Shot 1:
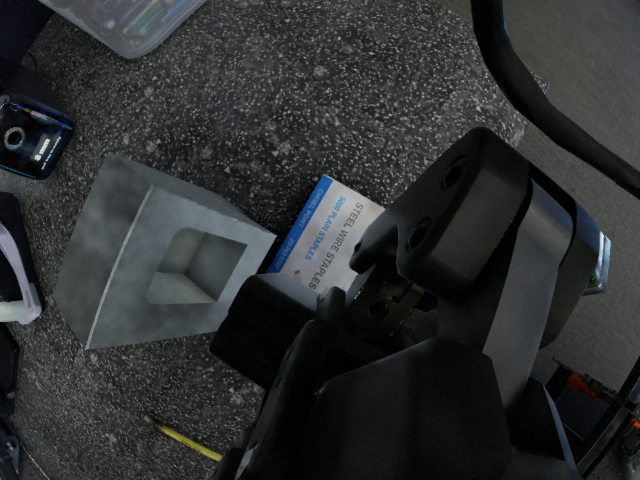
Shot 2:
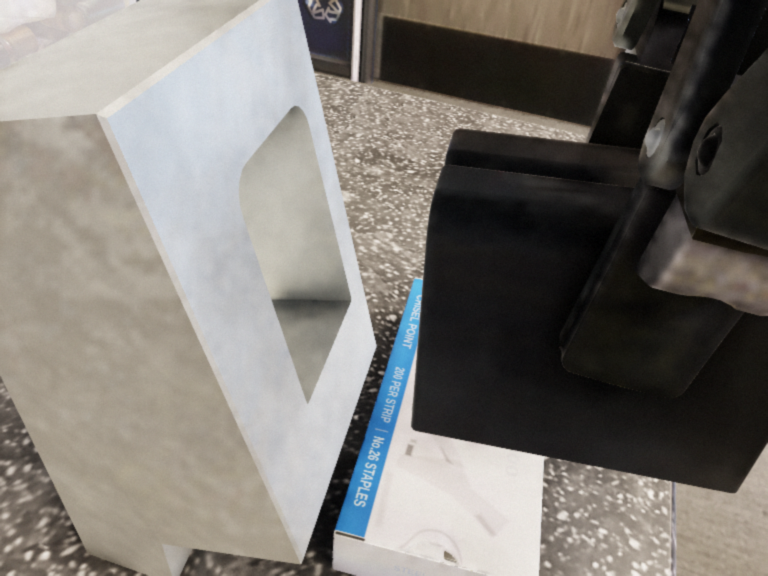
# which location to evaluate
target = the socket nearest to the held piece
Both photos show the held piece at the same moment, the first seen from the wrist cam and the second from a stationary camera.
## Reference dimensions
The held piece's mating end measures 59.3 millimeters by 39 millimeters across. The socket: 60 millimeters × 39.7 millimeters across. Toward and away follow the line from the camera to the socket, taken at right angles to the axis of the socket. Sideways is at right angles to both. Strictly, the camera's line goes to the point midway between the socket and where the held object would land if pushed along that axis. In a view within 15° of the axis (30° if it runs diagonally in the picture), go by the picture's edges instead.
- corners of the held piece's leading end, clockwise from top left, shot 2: [454, 117], [434, 322], [407, 430], [424, 204]
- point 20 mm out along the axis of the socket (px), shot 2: [387, 253]

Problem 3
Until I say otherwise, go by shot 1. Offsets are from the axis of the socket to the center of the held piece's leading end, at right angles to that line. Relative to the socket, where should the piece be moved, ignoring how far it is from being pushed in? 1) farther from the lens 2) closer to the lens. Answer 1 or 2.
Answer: 2

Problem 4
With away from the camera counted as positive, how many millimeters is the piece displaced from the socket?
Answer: 5.7 mm
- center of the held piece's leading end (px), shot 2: [430, 277]
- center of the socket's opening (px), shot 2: [304, 253]

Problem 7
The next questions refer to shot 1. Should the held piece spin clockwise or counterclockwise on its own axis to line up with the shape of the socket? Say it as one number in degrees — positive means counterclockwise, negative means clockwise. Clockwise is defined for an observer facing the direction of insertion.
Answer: +2
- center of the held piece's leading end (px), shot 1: [247, 307]

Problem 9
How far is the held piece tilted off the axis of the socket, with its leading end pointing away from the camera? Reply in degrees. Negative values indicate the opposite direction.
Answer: -10

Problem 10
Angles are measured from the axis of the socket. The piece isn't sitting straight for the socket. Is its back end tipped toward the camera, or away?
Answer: Away
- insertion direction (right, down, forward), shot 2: [-0.96, -0.01, 0.28]
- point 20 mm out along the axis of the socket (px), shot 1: [228, 293]
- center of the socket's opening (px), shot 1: [200, 270]
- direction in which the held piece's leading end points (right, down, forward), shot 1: [-0.86, -0.50, 0.14]
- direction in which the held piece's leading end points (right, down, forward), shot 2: [-0.98, -0.15, 0.16]
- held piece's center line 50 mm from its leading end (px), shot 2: [665, 313]
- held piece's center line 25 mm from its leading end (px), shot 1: [292, 335]
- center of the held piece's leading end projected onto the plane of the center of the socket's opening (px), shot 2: [308, 276]
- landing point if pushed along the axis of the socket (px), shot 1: [205, 274]
